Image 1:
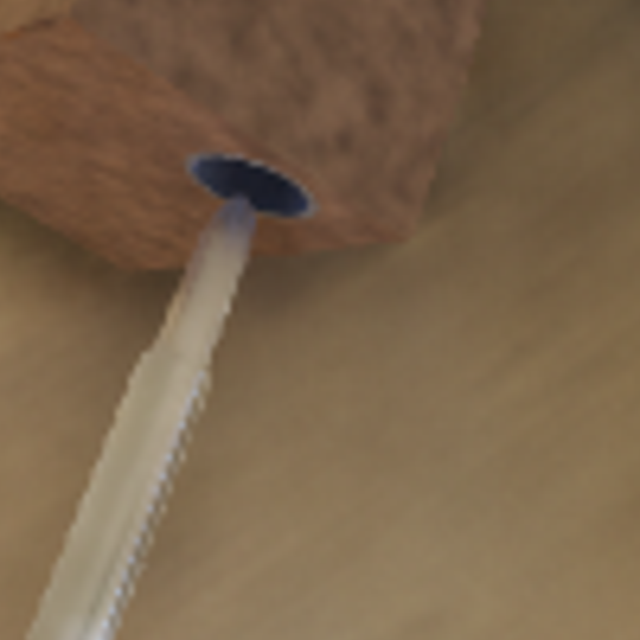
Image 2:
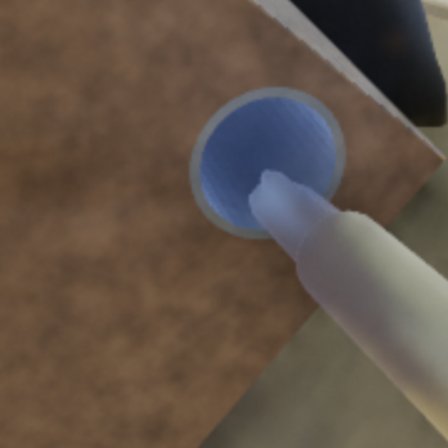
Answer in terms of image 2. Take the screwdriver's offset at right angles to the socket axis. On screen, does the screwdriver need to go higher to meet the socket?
Yes
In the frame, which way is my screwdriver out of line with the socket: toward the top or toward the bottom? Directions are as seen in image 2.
bottom
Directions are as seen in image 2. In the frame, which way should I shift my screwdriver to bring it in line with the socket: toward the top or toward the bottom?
top
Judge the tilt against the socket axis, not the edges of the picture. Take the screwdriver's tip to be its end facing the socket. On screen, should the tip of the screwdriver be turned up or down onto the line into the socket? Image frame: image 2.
up
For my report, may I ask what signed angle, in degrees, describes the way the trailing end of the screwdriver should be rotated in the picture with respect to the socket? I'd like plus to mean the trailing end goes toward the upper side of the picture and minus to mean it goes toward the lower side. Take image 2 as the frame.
-8°
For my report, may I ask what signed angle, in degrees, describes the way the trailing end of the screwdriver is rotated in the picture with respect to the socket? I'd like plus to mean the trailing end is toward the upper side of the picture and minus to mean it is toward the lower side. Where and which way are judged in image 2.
+8°
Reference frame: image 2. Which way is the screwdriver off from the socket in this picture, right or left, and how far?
Left, 0.8 mm
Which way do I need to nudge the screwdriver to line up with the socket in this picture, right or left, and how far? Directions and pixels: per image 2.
Right, 0.8 mm
